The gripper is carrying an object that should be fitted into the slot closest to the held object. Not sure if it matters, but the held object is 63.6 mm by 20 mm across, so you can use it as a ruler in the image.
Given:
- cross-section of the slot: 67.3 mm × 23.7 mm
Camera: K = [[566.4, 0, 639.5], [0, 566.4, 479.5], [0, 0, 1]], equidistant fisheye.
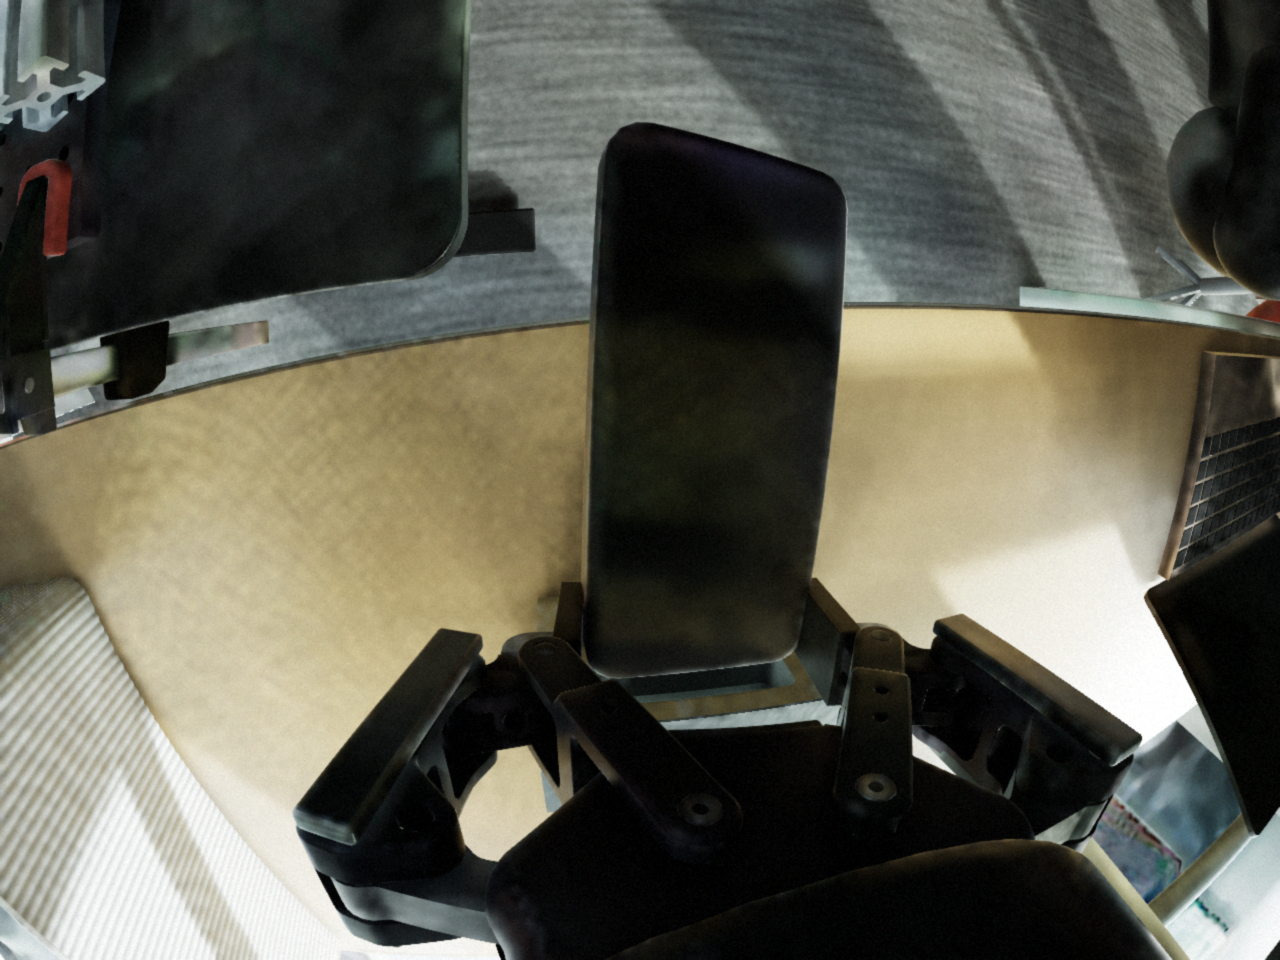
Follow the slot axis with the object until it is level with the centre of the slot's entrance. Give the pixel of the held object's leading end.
[685, 699]
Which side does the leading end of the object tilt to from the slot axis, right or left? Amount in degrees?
Left, 1.4 degrees
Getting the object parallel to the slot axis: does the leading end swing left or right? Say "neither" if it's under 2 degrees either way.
neither
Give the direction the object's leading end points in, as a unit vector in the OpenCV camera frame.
[-0.04, 0.94, 0.33]
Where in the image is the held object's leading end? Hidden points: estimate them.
[688, 655]
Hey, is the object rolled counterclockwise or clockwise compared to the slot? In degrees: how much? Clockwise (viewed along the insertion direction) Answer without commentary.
Counterclockwise, 1.2 degrees
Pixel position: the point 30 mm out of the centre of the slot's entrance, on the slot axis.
[697, 599]
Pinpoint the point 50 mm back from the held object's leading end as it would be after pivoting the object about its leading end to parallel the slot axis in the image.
[697, 501]
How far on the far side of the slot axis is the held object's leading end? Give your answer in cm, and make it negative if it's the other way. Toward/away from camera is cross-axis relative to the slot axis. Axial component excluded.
-1.3
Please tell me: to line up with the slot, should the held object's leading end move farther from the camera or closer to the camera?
Farther
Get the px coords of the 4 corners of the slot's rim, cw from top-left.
[589, 661], [774, 644], [797, 684], [594, 706]
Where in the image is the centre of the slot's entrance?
[692, 674]
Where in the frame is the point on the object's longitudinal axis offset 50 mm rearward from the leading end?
[702, 500]
